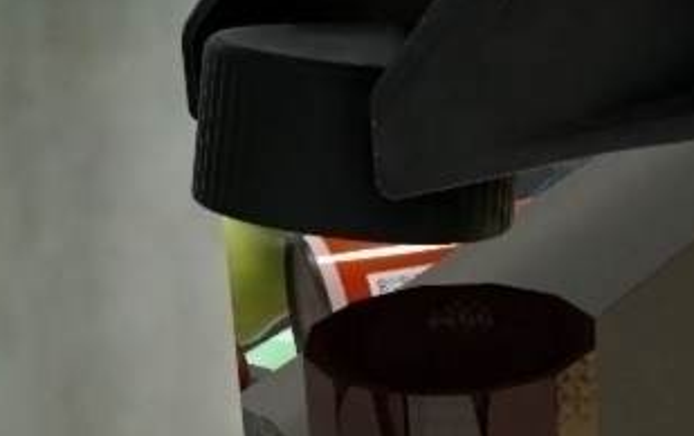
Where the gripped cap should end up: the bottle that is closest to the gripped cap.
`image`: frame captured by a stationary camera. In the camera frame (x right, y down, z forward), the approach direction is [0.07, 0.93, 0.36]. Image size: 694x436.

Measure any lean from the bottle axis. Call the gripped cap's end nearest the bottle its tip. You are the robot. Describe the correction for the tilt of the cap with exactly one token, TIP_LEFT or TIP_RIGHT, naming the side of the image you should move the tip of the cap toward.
TIP_RIGHT
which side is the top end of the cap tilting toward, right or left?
right
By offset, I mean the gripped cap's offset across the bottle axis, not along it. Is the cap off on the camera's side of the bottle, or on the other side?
the other side
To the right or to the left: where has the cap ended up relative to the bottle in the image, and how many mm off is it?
To the left, 10.8 mm
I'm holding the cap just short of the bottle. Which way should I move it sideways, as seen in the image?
Right.
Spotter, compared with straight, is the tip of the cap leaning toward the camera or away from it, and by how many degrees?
Toward the camera, 6°
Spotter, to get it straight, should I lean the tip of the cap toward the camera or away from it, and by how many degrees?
Away from the camera, 6°
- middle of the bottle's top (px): (450, 336)
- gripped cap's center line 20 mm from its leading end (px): (365, 45)
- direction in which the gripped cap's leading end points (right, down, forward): [-0.09, 0.96, 0.26]
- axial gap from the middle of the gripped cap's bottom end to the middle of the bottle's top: 10.7 mm
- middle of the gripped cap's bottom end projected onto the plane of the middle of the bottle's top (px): (355, 295)
